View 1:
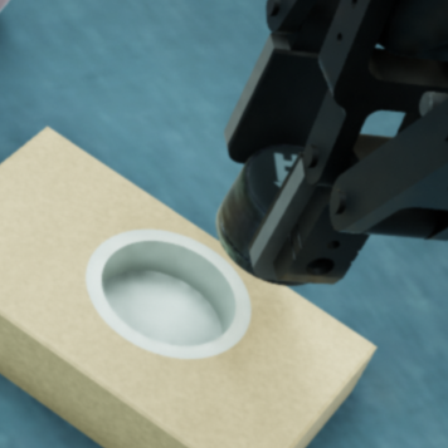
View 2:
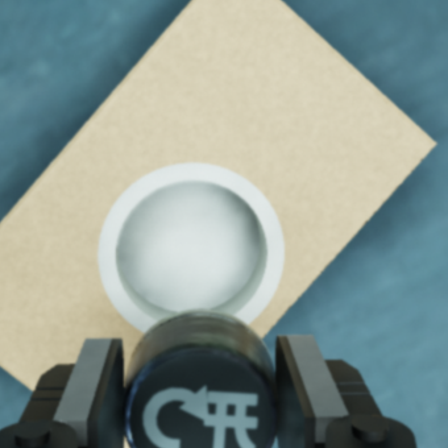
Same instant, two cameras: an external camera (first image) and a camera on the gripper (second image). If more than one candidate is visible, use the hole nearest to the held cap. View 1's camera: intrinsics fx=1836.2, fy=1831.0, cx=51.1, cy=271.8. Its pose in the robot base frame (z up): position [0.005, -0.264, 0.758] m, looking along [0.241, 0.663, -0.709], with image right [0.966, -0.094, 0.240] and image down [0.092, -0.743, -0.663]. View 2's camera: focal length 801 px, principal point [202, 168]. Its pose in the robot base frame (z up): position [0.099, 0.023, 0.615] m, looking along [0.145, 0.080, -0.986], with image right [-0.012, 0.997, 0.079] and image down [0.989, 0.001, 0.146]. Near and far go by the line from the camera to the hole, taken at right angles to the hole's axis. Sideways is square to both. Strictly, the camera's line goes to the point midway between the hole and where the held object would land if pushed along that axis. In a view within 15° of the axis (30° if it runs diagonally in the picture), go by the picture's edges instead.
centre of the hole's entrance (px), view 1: [169, 292]
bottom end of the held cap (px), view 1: [274, 237]
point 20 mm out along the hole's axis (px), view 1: [192, 238]
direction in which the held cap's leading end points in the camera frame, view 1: [-0.25, 0.60, 0.76]
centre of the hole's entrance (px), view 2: [192, 255]
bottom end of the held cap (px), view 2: [200, 379]
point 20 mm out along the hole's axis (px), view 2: [198, 279]
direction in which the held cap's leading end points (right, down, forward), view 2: [0.00, -0.15, 0.99]
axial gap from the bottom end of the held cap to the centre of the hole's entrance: 0.0228 m
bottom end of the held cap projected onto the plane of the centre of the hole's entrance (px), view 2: [193, 339]
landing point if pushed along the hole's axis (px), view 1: [245, 297]
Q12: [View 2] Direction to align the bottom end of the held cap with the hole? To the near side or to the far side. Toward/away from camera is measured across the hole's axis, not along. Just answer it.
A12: near side
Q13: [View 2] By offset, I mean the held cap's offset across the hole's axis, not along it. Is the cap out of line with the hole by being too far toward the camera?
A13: No
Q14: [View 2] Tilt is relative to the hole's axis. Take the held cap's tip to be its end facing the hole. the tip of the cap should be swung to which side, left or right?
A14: left
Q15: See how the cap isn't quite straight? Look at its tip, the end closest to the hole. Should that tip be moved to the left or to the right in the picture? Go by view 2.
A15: Left
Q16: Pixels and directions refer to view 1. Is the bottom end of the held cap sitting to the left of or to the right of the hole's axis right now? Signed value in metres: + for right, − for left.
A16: 0.0181
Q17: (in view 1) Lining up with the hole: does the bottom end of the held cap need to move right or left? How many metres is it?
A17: 0.0181 m left
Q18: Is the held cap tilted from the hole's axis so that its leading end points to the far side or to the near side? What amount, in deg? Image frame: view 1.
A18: 4° to the far side
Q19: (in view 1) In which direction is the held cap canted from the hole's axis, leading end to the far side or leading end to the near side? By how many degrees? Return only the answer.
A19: 4° to the far side
